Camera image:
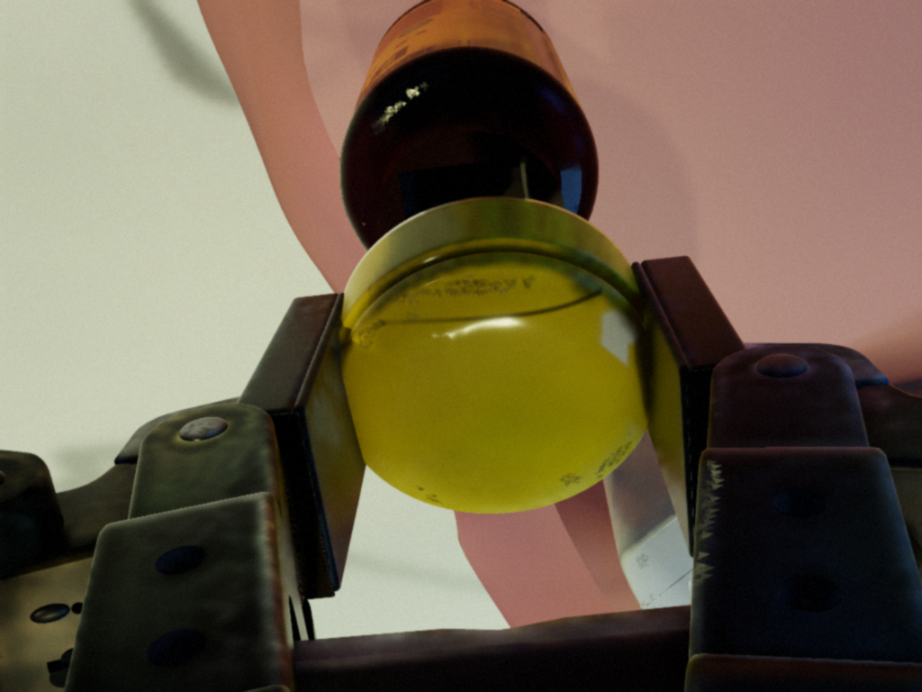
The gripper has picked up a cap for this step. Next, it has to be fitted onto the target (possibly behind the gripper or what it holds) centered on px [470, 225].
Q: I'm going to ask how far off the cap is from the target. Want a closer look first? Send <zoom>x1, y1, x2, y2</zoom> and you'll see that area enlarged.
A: <zoom>320, 10, 860, 550</zoom>
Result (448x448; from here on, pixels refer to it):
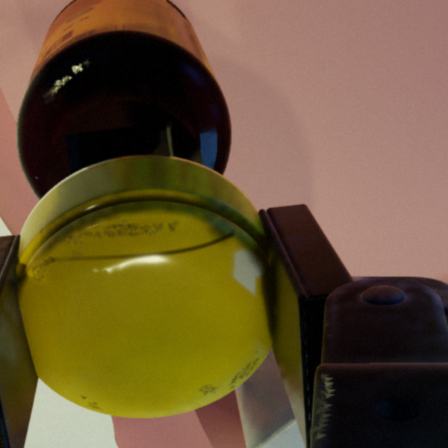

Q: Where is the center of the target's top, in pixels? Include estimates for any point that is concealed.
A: (125, 178)

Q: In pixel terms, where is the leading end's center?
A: (142, 266)

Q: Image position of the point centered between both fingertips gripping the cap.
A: (145, 280)

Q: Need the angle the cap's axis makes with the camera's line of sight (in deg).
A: 36

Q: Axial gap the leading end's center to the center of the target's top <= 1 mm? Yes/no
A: No

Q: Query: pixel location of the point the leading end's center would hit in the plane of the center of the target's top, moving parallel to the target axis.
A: (136, 179)

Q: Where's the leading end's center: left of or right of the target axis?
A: Right

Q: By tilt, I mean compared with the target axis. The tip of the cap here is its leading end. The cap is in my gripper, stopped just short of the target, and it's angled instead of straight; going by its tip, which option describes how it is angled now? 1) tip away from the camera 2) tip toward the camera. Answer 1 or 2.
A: 2

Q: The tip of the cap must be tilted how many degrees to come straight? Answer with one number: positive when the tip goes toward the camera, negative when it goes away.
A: -11°

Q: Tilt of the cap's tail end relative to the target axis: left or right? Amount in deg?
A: 1° right
